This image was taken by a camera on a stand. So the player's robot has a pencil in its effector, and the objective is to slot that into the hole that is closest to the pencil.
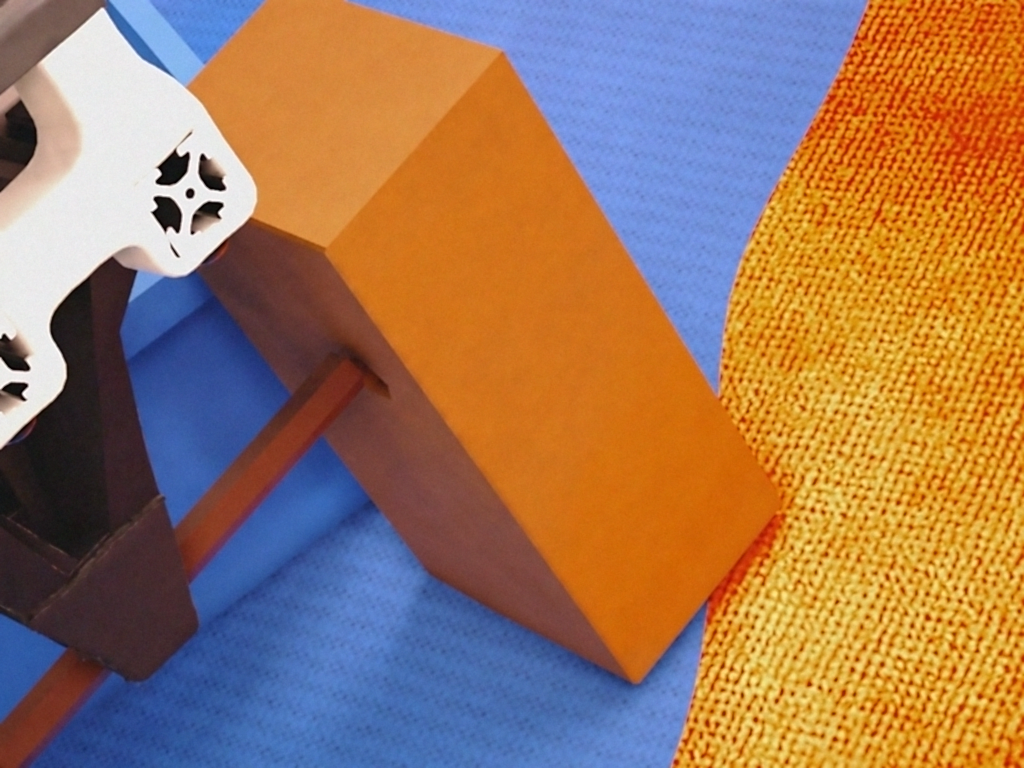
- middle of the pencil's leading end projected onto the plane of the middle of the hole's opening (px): (359, 355)
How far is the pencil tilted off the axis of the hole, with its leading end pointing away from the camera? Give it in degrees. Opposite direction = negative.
1
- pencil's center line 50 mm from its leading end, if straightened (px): (121, 627)
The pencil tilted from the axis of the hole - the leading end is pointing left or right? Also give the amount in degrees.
0 degrees
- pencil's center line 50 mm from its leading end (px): (119, 624)
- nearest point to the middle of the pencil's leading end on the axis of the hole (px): (356, 386)
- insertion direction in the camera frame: [0.62, -0.73, 0.29]
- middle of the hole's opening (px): (366, 375)
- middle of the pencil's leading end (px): (349, 367)
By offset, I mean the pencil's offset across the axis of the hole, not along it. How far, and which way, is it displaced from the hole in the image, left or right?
2.7 mm left
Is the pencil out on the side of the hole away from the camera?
No
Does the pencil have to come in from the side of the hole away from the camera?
No
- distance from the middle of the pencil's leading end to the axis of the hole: 6.3 mm
